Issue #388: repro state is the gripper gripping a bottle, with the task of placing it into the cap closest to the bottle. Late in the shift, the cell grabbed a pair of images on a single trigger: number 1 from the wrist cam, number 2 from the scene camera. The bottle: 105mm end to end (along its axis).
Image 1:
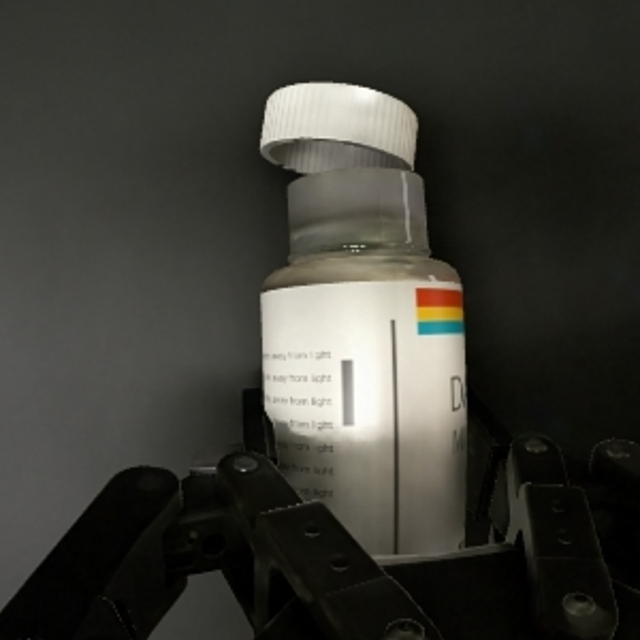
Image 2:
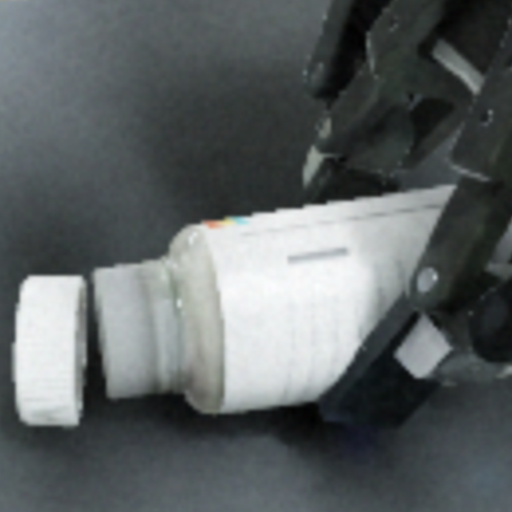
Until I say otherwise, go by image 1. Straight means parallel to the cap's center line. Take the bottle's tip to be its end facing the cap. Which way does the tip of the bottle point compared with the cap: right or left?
Left

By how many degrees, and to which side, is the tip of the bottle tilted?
11° to the left

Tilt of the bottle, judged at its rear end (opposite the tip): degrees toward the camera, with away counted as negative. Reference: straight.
2°

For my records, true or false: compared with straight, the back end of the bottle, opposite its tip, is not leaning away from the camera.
True

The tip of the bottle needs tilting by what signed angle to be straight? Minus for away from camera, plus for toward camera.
+2°

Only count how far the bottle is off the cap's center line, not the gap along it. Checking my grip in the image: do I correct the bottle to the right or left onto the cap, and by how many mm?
Left, 6 mm

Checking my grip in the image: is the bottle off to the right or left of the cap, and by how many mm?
Right, 6 mm
